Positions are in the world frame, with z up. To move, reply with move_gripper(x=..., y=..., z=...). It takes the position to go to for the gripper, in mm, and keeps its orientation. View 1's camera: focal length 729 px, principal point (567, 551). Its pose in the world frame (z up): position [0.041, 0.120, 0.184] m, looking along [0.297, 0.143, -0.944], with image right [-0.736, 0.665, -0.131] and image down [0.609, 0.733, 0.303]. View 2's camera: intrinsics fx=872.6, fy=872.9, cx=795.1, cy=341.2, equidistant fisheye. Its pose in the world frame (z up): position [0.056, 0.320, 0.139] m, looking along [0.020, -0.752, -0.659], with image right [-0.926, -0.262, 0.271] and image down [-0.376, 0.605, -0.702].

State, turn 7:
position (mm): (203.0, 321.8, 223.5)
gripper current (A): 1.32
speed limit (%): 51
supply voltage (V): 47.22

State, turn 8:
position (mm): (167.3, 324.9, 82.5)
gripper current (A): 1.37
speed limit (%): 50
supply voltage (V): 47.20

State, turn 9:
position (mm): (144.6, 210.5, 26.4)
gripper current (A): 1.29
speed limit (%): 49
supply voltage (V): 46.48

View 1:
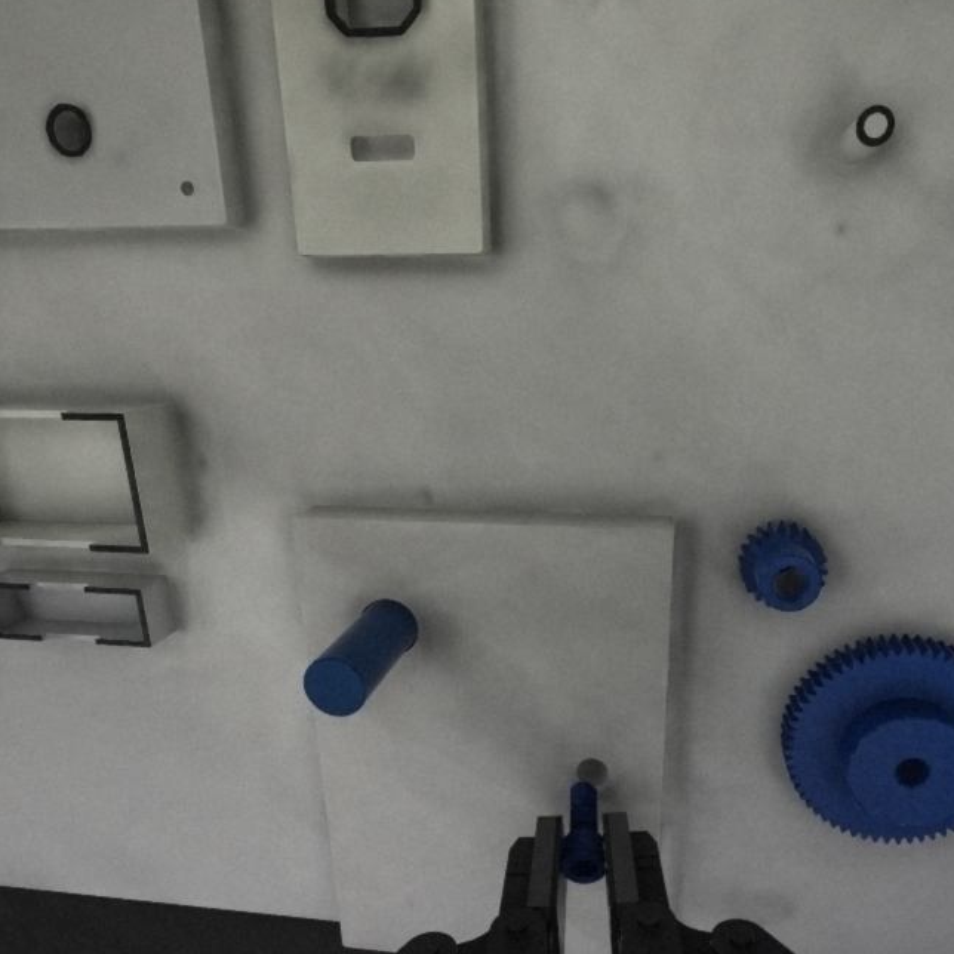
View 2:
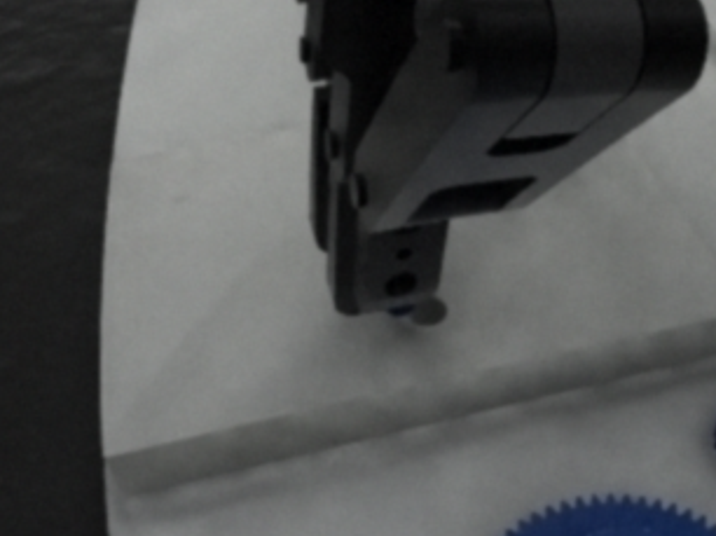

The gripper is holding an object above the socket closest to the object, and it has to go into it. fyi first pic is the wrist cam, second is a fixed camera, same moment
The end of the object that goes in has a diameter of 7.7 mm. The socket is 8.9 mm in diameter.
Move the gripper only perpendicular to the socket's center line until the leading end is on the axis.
move_gripper(x=139.2, y=208.1, z=26.4)

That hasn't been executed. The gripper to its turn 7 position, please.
move_gripper(x=203.0, y=321.8, z=223.5)

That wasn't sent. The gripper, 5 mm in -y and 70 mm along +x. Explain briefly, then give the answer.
Now at (144.6, 210.5, 26.4)
Move by (70.0, -5.0, 0.0)
x: 144.6 + 70.0 = 214.6
y: 210.5 - 5.0 = 205.5
z: 26.4 + 0.0 = 26.4
Answer: move_gripper(x=214.6, y=205.5, z=26.4)
